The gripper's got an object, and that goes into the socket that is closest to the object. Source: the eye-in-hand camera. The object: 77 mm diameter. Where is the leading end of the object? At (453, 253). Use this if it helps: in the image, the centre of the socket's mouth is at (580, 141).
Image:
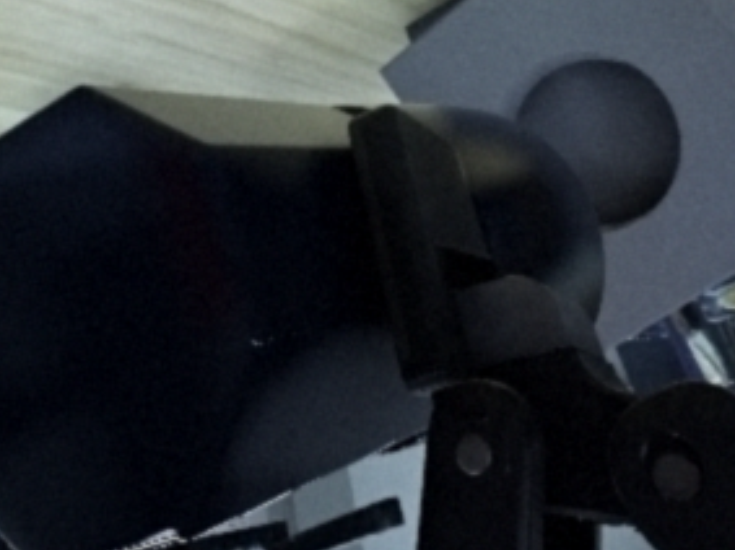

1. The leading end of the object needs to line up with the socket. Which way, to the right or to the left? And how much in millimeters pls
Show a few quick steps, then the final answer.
Leading end at (453, 253), socket at (580, 141)
Gap along the axis ≈ 146.9 mm
Pushed straight in, it lands at (564, 205)
Its miss has a component of 18.0 px to the left
Scale that way ≈ 2.36 px/mm
Offset = 18.0 / 2.36 = 7.6 mm
So: 7.6 mm right
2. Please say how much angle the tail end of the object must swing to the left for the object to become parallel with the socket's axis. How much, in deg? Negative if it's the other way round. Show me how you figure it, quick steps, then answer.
Leading end at (453, 253)
50 mm back along its center line: (370, 267)
If it were straight, that would be at (372, 287)
The difference has a component of 1.8 px to the left
At about 4.41 px/mm, that's 1.8 / 4.41 = 0.4 mm
Its tail end leans asin(0.4 / 50) = 0° that way
So: 0
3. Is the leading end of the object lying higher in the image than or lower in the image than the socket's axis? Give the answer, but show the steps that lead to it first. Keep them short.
Leading end at (453, 253), socket at (580, 141)
Gap along the axis ≈ 146.9 mm
Pushed straight in, it lands at (564, 205)
Its miss has a component of 64.5 px toward the bottom of the picture
Scale that way ≈ 2.31 px/mm
Offset = 64.5 / 2.31 = 27.9 mm
So: Lower
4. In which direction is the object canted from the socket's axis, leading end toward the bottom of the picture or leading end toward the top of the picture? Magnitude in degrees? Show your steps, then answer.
Leading end at (453, 253)
50 mm back along its center line: (370, 267)
If it were straight, that would be at (372, 287)
The difference has a component of 19.7 px toward the top of the picture
At about 4.95 px/mm, that's 19.7 / 4.95 = 4.0 mm
Its tail end leans asin(4.0 / 50) = 5° that way, so its leading end points toward the bottom of the picture
So: 5 degrees down
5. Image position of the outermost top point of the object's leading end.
(454, 108)
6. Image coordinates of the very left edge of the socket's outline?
(491, 141)
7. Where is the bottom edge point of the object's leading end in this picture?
(451, 407)
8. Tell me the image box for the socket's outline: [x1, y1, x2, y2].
[492, 52, 680, 234]
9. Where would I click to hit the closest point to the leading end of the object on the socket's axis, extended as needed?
(479, 147)
